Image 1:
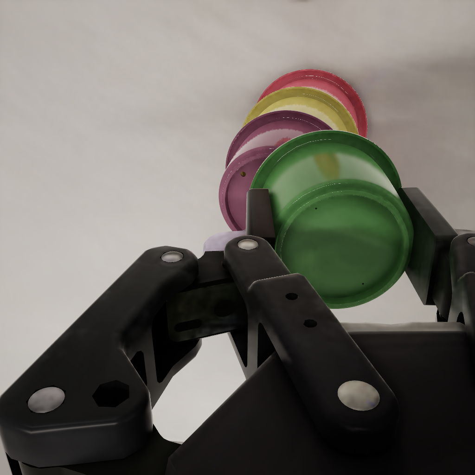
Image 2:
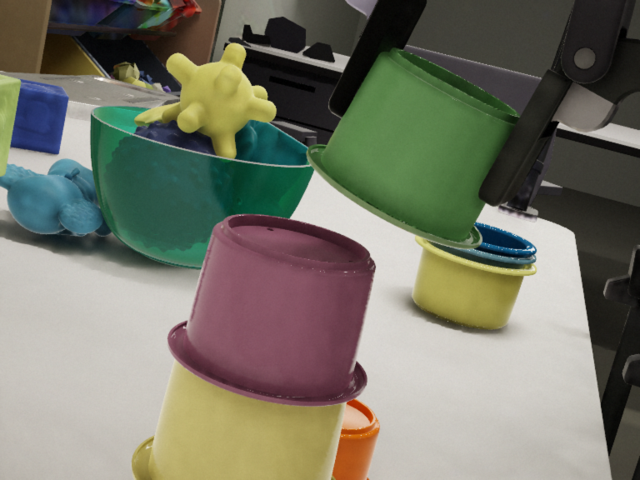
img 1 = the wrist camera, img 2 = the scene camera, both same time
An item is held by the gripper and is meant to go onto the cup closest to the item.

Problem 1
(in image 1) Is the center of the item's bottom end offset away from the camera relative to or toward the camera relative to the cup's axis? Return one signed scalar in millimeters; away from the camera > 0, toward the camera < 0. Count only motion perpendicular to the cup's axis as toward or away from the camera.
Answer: -14.8
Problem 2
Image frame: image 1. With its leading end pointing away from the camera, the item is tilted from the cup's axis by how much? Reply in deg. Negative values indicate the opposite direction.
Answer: 5
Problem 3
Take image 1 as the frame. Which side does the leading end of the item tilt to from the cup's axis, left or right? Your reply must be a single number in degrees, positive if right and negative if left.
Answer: -13
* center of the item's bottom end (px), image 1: (323, 204)
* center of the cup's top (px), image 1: (272, 204)
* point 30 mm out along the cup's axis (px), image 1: (256, 237)
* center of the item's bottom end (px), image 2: (392, 199)
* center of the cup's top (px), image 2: (297, 236)
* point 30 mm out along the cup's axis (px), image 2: (321, 133)
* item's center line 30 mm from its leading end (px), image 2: (444, 104)
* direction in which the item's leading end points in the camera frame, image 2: [-0.45, 0.85, 0.29]
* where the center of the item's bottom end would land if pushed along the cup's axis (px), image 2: (377, 255)
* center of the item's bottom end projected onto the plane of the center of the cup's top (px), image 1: (327, 187)
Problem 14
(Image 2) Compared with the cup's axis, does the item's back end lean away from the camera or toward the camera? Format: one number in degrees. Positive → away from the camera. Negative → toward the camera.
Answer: -4
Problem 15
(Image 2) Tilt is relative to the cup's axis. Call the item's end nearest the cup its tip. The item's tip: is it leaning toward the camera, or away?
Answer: away
